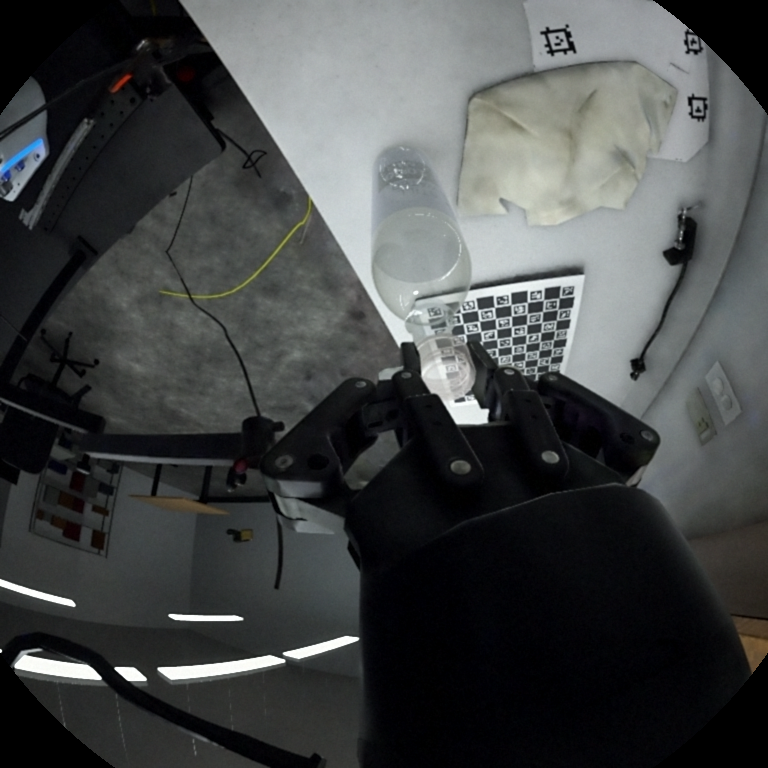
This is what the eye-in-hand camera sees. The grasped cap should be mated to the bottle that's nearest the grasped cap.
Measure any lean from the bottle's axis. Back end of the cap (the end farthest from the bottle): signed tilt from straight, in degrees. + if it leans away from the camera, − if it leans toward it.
-15°
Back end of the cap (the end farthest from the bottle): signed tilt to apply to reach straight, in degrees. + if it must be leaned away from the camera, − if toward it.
15°
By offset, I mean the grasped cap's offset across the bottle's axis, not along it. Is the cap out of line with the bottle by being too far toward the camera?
Yes
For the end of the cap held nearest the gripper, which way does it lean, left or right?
right
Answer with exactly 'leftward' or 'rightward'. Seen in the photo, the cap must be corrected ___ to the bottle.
leftward
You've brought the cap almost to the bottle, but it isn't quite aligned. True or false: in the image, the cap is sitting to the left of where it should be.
False
